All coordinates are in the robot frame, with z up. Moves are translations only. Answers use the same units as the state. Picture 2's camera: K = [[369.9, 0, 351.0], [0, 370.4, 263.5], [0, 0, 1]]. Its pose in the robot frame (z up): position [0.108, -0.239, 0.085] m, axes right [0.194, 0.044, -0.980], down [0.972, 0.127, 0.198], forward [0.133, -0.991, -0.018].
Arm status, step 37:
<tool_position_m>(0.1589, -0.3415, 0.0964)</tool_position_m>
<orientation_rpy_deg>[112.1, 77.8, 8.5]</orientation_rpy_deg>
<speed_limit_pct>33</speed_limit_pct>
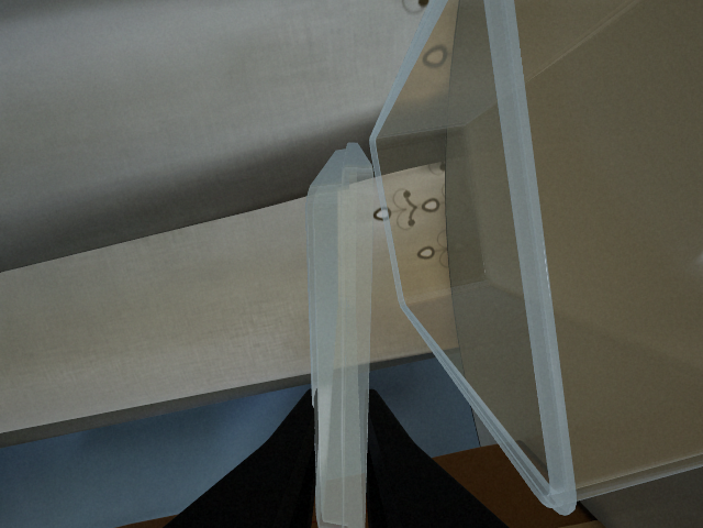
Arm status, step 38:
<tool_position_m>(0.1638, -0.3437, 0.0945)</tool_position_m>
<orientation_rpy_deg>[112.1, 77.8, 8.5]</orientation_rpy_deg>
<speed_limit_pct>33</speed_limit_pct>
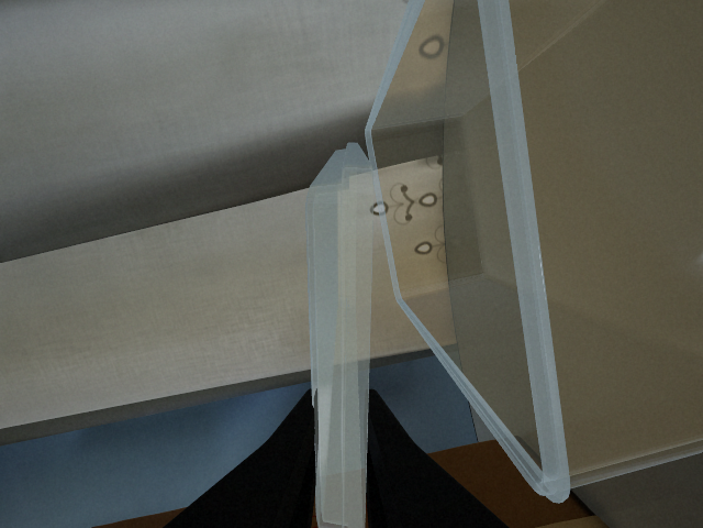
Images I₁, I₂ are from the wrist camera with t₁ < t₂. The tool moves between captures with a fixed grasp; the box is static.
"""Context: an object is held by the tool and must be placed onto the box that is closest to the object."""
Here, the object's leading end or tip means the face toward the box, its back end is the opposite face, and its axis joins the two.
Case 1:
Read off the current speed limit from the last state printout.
33%
